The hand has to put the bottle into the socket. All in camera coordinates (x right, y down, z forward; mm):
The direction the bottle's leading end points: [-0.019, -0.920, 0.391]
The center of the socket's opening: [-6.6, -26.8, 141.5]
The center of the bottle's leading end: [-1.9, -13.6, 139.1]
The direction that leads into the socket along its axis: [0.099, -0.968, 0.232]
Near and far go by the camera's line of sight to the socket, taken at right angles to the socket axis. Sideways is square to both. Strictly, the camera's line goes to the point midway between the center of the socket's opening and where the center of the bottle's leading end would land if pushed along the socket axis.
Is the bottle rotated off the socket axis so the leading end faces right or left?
left

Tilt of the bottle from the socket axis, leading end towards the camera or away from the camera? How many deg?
away, 10°

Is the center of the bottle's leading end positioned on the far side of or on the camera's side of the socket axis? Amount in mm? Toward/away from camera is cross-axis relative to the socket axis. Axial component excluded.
far side, 0.3 mm

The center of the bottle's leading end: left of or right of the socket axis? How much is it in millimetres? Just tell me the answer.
right, 6.0 mm
